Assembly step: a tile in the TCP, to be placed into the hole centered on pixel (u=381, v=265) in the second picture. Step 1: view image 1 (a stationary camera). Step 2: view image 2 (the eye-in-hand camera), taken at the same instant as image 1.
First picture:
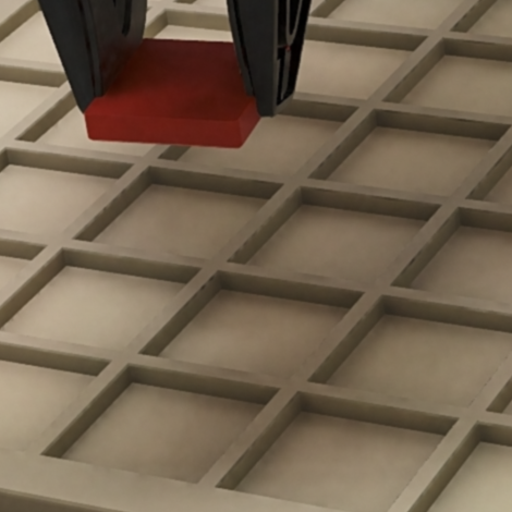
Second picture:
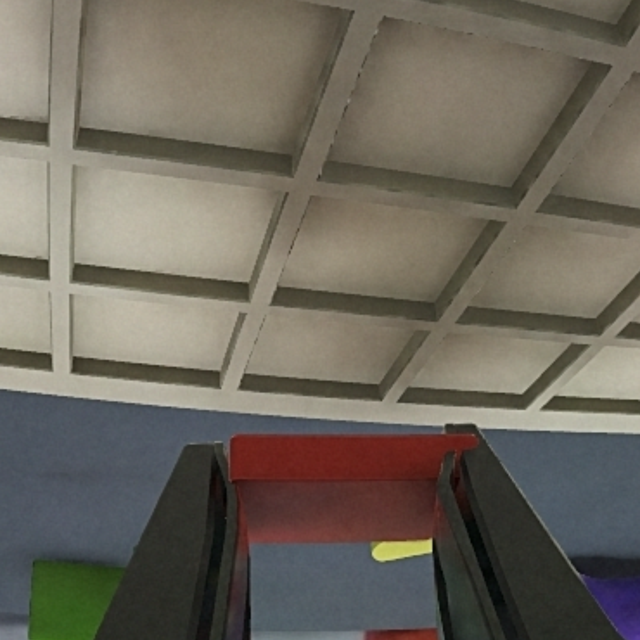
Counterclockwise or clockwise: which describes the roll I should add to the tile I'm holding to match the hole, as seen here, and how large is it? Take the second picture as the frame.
Clockwise, 8°.

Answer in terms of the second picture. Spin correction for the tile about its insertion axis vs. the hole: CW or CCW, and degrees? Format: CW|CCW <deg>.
CW 8

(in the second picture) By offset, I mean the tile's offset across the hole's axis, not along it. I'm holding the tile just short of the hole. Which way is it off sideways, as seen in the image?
Left.

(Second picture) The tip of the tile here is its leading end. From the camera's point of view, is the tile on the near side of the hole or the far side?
The near side.

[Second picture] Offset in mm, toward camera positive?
9 mm

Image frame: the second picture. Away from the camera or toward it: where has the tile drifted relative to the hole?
Toward it

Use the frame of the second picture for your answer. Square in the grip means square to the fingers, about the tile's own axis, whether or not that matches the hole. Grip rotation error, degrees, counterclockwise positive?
-7°

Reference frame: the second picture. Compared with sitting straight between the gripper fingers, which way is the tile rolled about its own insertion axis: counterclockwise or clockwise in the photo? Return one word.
clockwise

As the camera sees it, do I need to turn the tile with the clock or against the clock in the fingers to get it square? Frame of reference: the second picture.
against

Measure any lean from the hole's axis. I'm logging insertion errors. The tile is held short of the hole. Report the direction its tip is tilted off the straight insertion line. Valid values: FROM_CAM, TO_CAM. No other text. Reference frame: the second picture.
TO_CAM

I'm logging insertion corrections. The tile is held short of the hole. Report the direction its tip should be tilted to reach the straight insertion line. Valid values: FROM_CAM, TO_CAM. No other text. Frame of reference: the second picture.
FROM_CAM
